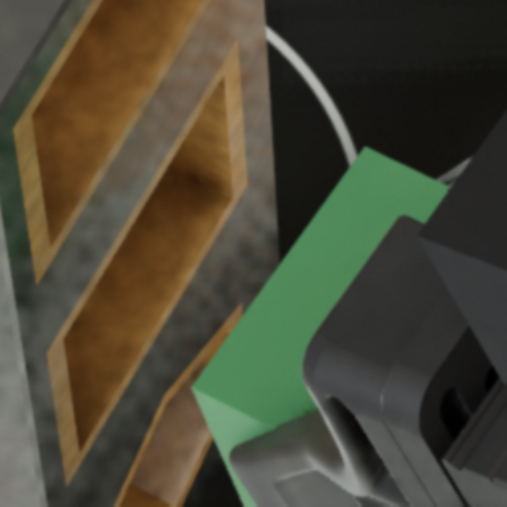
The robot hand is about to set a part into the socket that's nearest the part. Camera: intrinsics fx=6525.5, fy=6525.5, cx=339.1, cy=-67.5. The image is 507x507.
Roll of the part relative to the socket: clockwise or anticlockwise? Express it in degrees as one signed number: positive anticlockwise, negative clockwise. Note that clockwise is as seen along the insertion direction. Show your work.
Across its leading end, its midline runs from (223, 462) to (394, 223)
Matched to the socket, that would run from (225, 464) to (393, 221)
So it's rolled about 2° clockwise
Final answer: -2
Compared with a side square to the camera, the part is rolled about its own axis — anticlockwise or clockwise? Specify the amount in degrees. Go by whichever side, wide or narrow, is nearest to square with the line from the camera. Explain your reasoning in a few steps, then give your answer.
Across its leading end, its midline runs from (223, 462) to (394, 223)
Square to the camera, that would run from (241, 480) to (378, 203)
So it's rolled about 21° clockwise
Final answer: 21 degrees clockwise
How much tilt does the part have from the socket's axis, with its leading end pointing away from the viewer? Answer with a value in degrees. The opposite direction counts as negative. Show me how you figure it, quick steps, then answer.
If it were straight, the part would be seen about 79° from end-on
It's seen about 65° from end-on
Its rear end leans 79 - 65 = 14° toward the viewer, so its leading end points away from the viewer
Final answer: +14
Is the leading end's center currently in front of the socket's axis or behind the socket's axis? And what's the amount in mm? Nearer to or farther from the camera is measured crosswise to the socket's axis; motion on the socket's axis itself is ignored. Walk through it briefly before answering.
Leading end at (309, 342), socket at (150, 266)
Gap along the axis ≈ 22.9 mm
Pushed straight in, it lands at (147, 259)
Its miss has a component of 6.0 px toward the viewer
Scale that way ≈ 1.77 px/mm
Offset = 6.0 / 1.77 = 3.4 mm
Final answer: 3.4 mm in front
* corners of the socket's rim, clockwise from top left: (223, 74), (232, 197), (79, 452), (63, 339)
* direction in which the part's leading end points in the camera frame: [-0.81, -0.37, 0.45]
